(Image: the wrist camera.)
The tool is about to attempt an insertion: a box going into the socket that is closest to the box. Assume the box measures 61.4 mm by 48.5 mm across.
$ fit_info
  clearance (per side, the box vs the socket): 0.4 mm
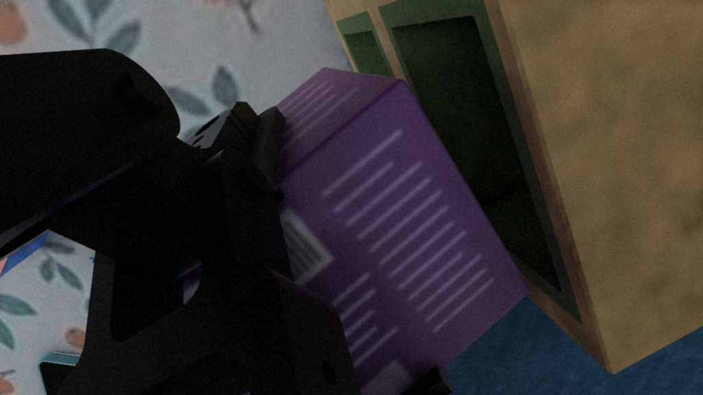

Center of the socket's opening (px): [467, 146]
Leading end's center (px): [422, 170]
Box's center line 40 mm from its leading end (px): [300, 273]
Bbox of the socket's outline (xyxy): [390, 15, 562, 294]
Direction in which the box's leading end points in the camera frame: [0.77, -0.64, 0.07]
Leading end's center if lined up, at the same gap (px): [425, 168]
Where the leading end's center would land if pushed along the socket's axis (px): [462, 149]
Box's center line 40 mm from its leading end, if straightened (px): [281, 243]
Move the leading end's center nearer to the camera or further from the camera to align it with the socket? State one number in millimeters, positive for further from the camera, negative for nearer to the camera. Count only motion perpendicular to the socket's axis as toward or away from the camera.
-4.2
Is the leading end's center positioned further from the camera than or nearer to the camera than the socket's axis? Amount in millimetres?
Further, 4.2 mm
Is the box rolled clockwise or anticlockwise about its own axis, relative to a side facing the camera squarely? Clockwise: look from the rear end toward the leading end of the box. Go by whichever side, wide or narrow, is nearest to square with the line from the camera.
Clockwise
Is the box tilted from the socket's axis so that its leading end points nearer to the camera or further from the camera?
Further
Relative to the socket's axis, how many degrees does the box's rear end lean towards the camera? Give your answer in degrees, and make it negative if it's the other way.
+1.8
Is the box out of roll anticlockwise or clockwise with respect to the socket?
Clockwise
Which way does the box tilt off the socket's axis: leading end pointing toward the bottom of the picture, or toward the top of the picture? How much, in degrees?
Up, 12.5°
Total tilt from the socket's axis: 12.6°
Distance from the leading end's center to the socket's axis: 4.2 mm
